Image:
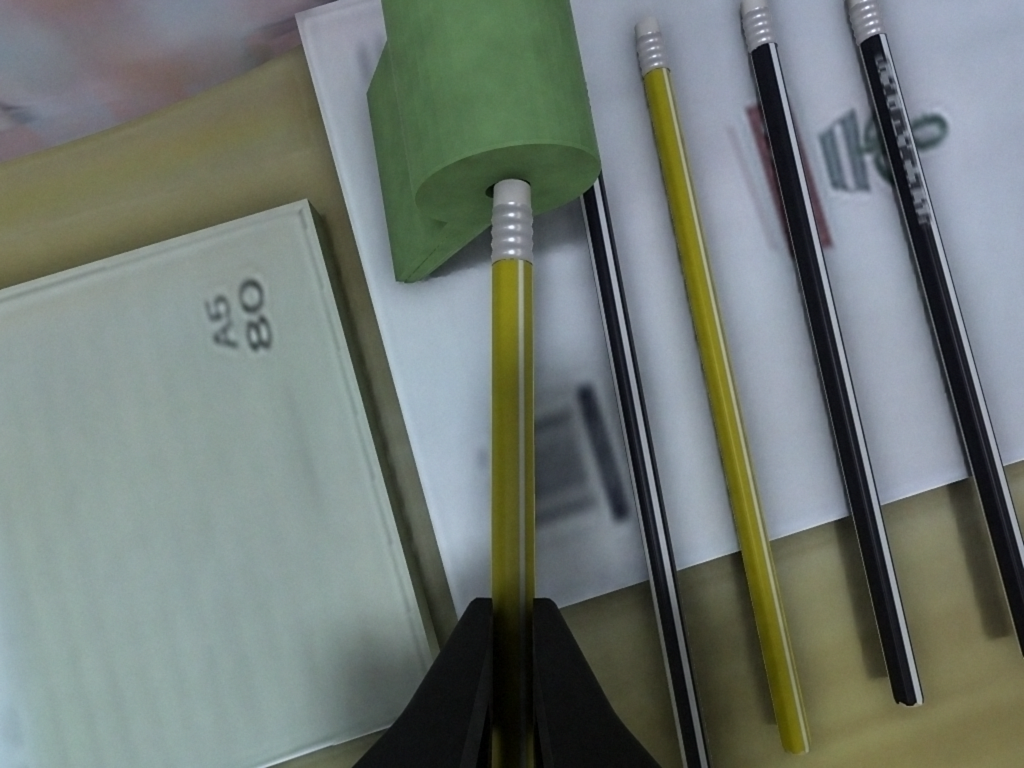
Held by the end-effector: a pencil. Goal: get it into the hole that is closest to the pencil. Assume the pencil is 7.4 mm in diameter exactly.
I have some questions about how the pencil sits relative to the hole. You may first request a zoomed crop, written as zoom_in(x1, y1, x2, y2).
zoom_in(390, 100, 640, 350)
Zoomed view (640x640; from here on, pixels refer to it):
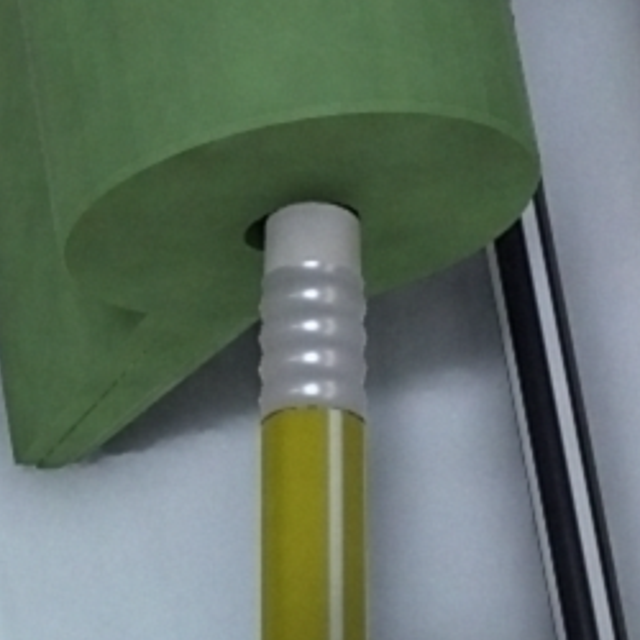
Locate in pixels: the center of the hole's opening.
[301, 228]
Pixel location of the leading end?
[312, 217]
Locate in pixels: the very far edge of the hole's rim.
[306, 250]
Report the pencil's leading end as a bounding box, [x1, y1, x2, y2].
[265, 194, 359, 238]
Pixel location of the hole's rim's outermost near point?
[297, 204]
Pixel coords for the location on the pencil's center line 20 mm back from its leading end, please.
[313, 491]
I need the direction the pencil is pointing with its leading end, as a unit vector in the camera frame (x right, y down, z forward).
[0.00, -0.99, 0.17]
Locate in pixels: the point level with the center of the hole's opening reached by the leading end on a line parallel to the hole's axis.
[310, 202]
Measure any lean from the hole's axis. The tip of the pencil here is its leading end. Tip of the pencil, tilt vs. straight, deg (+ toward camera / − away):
-4°
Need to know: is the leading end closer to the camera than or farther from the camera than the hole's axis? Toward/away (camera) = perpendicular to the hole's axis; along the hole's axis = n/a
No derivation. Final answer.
Closer
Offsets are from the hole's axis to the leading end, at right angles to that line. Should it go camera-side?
No.
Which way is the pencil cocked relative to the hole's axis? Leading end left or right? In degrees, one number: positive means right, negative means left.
9
